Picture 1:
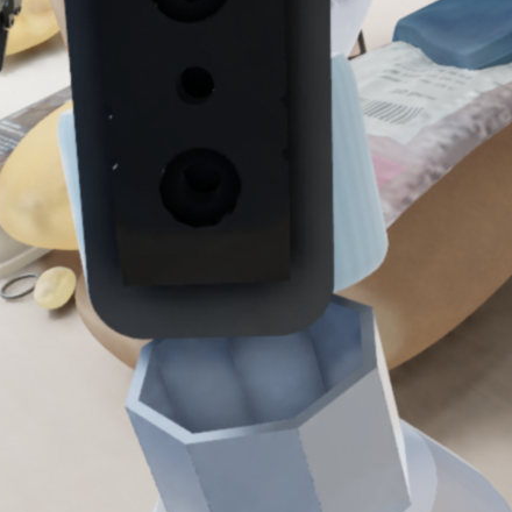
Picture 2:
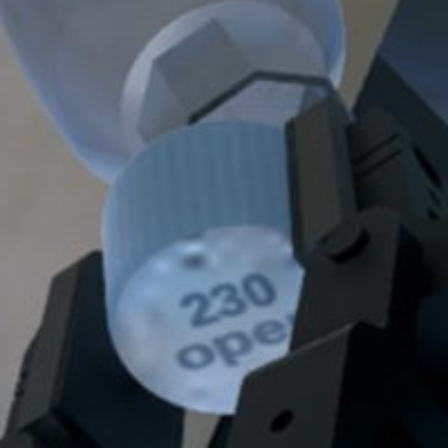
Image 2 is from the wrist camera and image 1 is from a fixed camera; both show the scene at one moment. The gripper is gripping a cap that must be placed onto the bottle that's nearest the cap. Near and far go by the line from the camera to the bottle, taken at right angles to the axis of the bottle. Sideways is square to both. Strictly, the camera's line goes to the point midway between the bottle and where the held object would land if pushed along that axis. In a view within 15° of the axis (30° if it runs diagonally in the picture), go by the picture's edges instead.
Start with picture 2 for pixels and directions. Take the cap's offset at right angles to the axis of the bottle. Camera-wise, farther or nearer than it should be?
Farther
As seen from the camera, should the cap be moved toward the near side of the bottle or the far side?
near
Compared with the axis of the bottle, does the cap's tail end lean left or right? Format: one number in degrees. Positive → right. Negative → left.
-15
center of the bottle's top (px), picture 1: x=249, y=356
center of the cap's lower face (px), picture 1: x=237, y=277
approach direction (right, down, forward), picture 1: [0.30, 0.85, 0.43]
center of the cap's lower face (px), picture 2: x=225, y=218
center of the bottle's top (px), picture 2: x=268, y=159
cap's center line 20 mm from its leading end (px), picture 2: x=237, y=312
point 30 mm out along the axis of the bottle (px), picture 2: x=349, y=272
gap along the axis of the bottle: 4.5 mm
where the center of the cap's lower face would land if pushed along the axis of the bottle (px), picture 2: x=215, y=202
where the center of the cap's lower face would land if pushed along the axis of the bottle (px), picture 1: x=247, y=309
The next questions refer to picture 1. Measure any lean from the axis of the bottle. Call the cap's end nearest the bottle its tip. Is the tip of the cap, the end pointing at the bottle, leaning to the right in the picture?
No
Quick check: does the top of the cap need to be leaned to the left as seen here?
Yes.
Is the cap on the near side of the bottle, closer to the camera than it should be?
No
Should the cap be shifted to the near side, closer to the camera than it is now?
Yes
